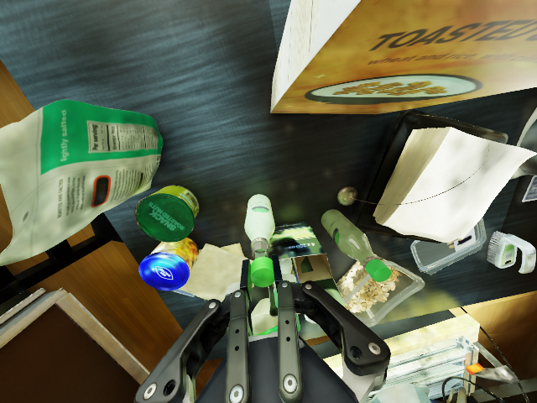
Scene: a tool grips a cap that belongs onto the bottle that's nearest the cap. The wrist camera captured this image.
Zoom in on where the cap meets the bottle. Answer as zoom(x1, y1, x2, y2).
zoom(200, 210, 300, 310)
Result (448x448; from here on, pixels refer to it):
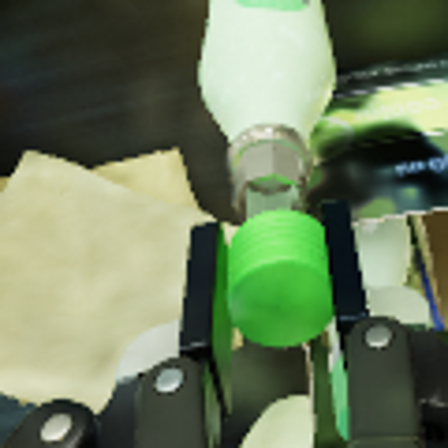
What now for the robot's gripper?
Move the cap 2.2 mm left and 2.2 mm farther from the camera. Then push it straight on.
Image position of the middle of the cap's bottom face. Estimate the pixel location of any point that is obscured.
[280, 249]
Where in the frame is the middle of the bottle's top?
[270, 205]
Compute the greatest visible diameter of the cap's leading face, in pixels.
103 px
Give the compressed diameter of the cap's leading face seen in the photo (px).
84 px
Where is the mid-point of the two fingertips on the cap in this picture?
[278, 246]
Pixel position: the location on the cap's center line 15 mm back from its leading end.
[282, 296]
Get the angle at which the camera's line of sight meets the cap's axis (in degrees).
41°
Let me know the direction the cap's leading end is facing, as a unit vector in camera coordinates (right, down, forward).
[-0.06, -0.34, 0.94]
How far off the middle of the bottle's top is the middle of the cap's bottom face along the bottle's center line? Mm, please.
18.9 mm
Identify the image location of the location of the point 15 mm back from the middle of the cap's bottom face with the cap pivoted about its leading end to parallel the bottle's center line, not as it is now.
[282, 297]
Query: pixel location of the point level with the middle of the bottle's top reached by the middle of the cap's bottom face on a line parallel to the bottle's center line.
[278, 198]
